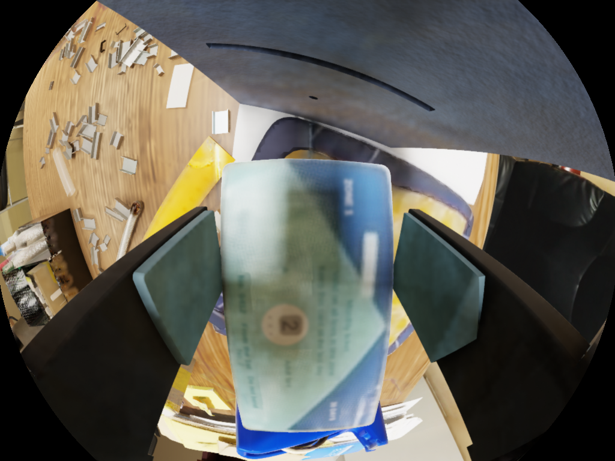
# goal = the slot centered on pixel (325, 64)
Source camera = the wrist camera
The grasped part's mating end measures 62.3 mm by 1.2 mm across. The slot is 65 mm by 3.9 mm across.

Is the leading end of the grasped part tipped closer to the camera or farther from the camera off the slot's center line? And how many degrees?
Farther, 22°

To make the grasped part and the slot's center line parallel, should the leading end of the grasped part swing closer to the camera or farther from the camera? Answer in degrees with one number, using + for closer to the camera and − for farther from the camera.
22

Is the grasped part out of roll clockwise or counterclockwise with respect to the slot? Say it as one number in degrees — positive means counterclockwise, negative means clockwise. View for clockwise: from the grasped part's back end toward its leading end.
3

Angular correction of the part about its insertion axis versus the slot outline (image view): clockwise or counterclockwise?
clockwise

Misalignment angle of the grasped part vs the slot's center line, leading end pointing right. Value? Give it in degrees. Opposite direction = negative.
-15

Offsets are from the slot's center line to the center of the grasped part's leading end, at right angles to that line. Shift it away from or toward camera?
Toward

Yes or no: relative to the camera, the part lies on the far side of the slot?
Yes

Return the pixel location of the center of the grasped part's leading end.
(307,158)

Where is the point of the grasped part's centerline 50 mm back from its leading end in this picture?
(308,300)

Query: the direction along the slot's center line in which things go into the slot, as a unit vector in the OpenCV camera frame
[0.27, -0.91, -0.32]

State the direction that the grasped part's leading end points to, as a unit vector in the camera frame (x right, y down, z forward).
[0.00, -1.00, 0.02]

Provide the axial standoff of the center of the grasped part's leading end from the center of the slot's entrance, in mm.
26.0 mm

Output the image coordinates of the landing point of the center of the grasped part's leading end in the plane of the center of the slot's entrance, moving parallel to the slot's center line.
(327,92)
